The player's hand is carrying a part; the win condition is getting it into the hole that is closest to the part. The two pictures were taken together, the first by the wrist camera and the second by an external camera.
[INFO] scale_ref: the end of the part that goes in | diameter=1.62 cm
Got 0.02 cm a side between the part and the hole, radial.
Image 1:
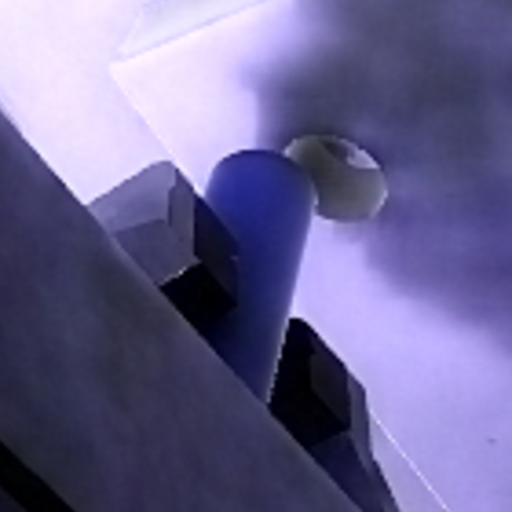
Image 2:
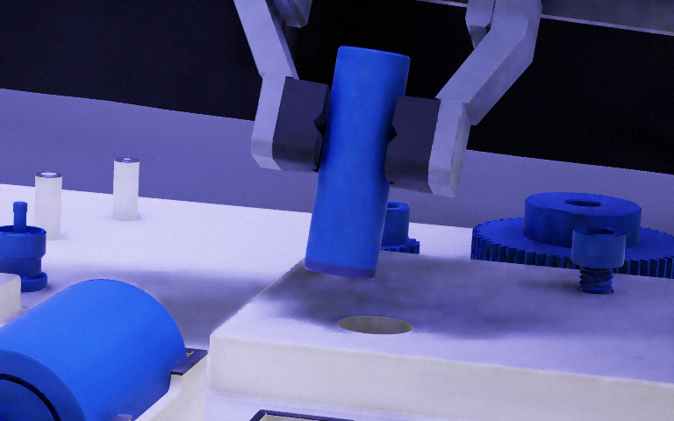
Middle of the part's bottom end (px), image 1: [262, 191]
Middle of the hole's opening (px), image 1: [332, 180]
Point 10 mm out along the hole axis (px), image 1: [311, 222]
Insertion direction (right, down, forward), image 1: [0.35, -0.57, 0.74]
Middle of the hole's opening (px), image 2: [375, 324]
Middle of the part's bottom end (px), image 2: [339, 274]
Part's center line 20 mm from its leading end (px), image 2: [352, 185]
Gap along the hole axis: 11 mm
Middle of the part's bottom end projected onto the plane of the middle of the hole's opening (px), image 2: [336, 323]
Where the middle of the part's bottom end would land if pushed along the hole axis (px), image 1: [288, 144]
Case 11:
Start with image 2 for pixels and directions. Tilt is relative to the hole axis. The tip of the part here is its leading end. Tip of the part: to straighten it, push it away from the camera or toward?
Away
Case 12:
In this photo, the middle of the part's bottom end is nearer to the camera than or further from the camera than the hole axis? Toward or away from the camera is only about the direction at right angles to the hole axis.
Nearer
